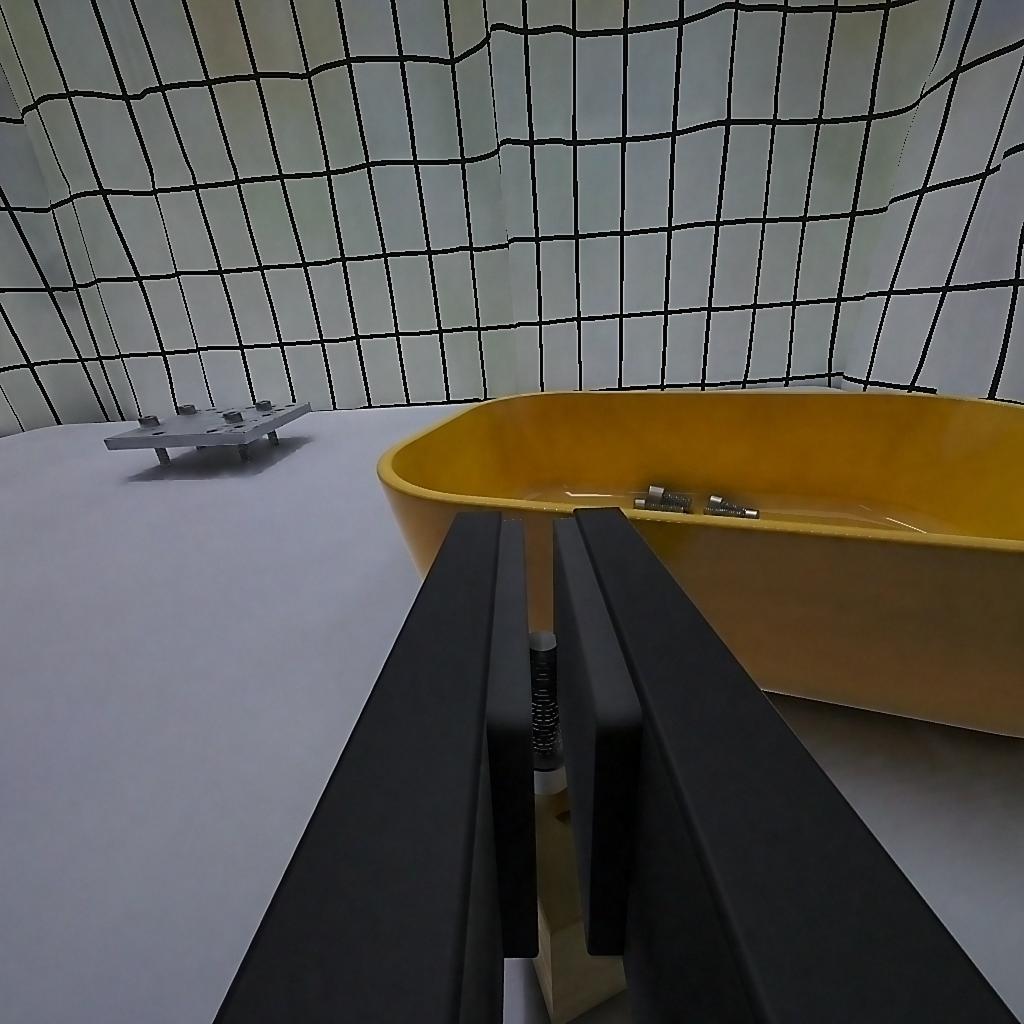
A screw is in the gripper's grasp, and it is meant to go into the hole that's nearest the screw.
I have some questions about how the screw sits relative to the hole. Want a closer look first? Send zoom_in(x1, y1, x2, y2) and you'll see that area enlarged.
zoom_in(420, 570, 730, 880)
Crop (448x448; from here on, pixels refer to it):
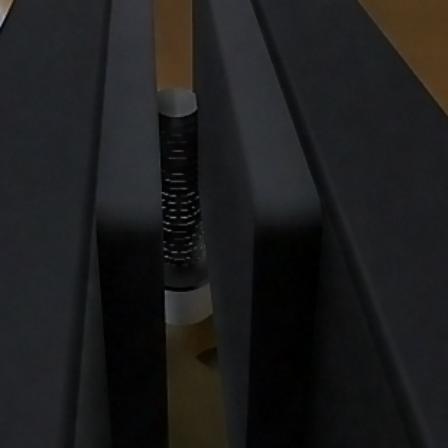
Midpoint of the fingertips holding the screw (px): (172, 42)
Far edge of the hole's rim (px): (224, 274)
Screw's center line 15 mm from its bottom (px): (177, 186)
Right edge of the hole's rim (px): (275, 322)
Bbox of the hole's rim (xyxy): [177, 274, 275, 372]
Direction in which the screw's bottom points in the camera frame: [0.04, 0.93, 0.36]
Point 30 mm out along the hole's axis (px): (228, 138)
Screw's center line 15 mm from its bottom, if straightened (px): (175, 194)
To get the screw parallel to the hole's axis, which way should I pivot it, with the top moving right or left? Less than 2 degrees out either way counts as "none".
none
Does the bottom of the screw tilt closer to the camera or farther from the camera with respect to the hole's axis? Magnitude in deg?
4.1 degrees closer
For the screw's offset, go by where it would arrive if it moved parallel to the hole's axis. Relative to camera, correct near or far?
Far
